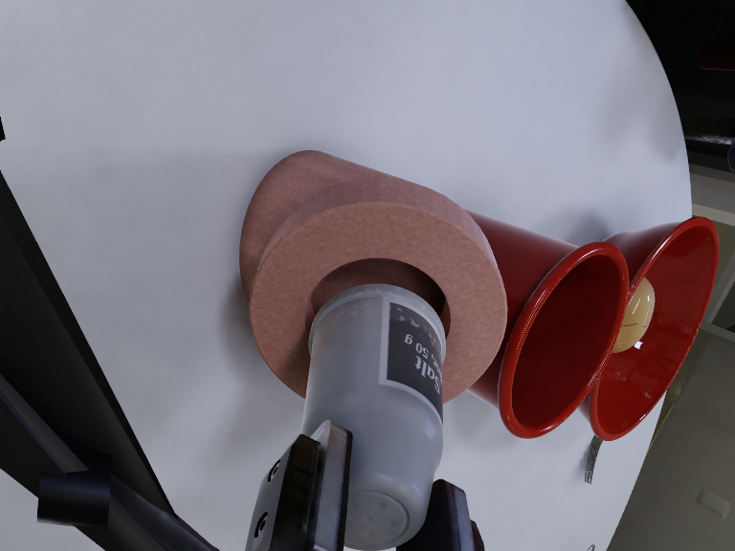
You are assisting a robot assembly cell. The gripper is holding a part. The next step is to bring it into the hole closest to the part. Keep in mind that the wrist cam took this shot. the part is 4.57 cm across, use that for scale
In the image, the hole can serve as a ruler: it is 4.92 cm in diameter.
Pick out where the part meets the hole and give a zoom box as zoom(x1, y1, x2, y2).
zoom(160, 131, 580, 551)
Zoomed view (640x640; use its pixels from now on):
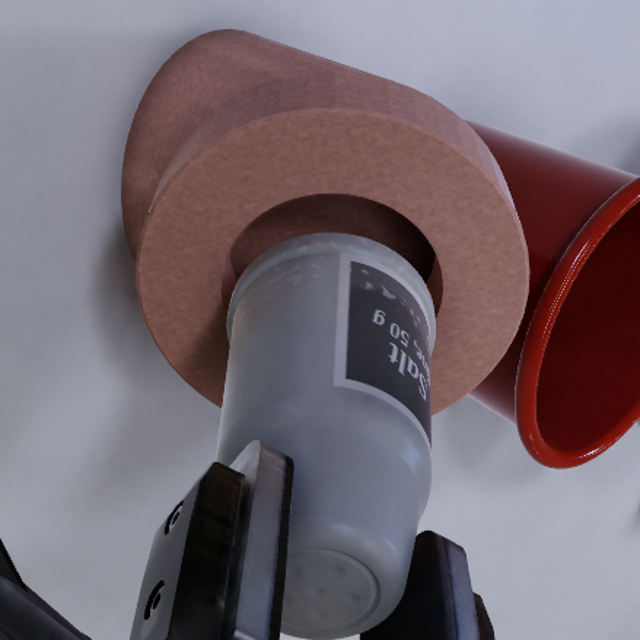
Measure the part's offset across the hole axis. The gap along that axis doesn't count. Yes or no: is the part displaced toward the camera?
No
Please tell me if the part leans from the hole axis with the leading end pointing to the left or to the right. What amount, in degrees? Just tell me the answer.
1 deg right
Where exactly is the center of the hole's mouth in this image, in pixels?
(331, 291)
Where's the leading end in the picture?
(331, 318)
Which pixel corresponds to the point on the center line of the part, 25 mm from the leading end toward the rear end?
(327, 391)
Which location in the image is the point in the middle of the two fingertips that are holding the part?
(326, 521)
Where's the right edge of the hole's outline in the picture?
(442, 293)
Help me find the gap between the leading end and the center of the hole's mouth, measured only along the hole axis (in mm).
1.6
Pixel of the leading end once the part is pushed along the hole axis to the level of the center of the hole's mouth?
(331, 314)
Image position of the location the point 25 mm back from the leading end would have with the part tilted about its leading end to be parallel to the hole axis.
(330, 391)
